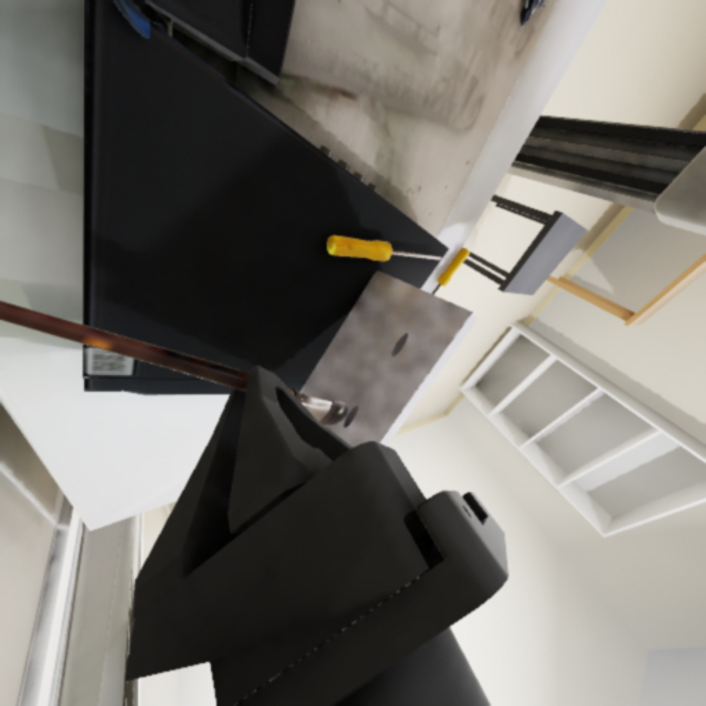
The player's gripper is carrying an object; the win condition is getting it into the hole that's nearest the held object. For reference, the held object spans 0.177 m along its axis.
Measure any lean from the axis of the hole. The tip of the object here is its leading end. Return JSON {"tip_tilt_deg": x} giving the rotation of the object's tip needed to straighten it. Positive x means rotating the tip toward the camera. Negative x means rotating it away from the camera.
{"tip_tilt_deg": 10}
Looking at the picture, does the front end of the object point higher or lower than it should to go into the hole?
lower
